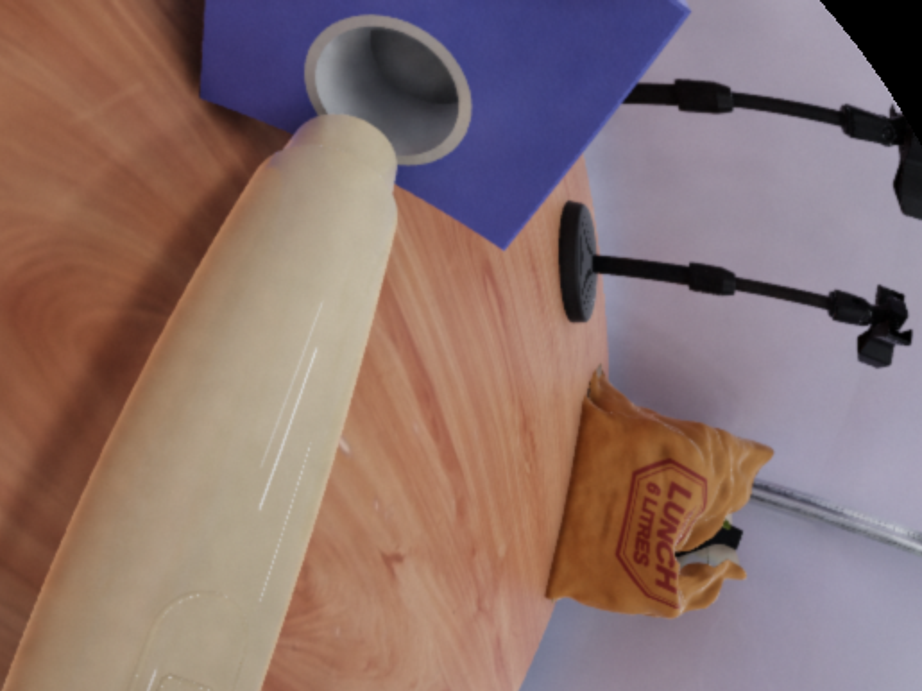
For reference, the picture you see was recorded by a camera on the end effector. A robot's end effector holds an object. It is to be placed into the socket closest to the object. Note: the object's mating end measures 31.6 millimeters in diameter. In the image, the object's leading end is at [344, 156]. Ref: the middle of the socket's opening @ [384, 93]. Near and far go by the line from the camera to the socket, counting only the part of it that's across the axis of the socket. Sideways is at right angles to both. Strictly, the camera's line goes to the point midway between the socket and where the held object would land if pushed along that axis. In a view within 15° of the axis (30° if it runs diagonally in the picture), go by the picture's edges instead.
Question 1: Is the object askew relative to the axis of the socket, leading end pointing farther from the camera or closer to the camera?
Farther
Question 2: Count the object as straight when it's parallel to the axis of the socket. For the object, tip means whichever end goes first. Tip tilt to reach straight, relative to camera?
7° toward the camera.
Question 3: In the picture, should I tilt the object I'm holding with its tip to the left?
No
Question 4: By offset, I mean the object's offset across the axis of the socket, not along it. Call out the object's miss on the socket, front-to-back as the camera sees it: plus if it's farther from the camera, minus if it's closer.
+19 mm
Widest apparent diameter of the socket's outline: 152 px
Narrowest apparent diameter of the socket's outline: 117 px
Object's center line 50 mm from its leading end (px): [282, 302]
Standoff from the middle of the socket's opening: 0.003 m
